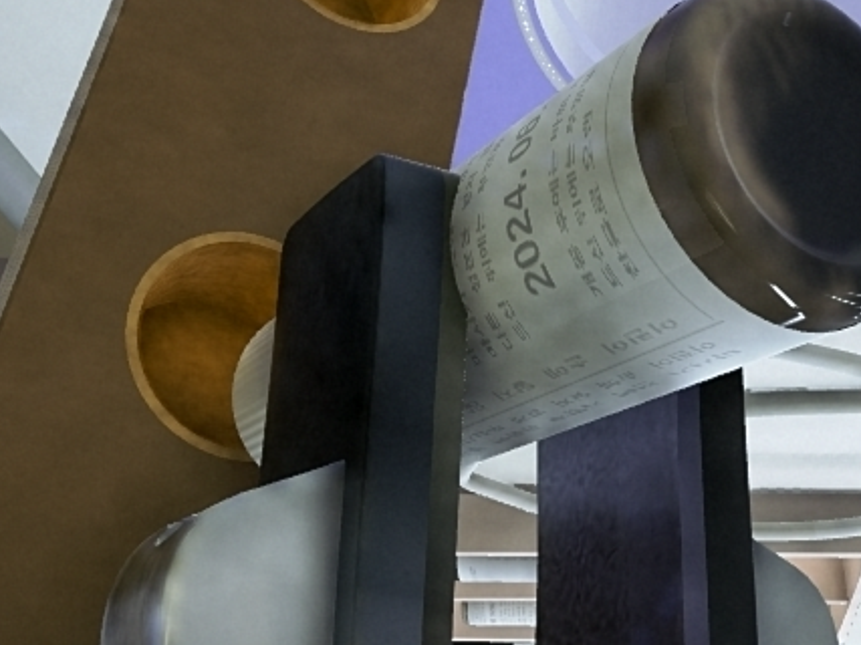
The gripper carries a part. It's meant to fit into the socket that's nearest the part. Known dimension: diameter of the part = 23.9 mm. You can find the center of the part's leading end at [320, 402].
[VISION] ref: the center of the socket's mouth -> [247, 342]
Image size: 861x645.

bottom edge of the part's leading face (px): [310, 498]
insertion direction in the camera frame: [-0.49, 0.40, 0.77]
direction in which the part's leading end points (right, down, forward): [-0.52, 0.33, 0.79]

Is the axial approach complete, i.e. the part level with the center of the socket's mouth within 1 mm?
no
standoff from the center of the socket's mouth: 4.2 mm
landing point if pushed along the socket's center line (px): [306, 413]
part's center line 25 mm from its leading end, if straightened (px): [420, 326]

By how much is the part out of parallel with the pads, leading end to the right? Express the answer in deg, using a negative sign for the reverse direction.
0

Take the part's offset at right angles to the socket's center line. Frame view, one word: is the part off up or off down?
down

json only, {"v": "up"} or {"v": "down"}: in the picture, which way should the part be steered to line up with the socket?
{"v": "up"}

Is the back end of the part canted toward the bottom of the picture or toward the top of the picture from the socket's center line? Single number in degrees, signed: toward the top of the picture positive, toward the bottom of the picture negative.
-4

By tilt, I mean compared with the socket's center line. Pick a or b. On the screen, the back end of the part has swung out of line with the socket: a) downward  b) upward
a
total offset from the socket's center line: 10.4 mm
